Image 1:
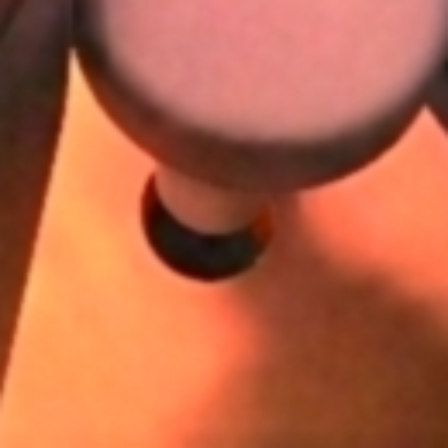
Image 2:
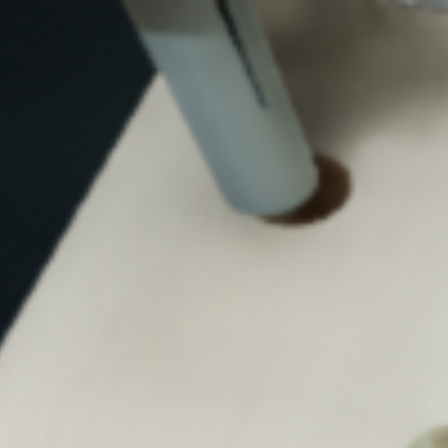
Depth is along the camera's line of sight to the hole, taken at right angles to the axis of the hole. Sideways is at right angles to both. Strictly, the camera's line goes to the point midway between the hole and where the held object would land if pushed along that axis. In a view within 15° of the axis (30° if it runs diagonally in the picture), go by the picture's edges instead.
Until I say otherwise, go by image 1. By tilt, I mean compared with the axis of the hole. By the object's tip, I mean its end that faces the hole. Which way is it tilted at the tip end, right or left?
left

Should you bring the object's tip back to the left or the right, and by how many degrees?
The right, 4°

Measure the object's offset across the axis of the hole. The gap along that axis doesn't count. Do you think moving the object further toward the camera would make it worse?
No

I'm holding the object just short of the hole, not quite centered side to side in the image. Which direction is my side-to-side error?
Rightward.
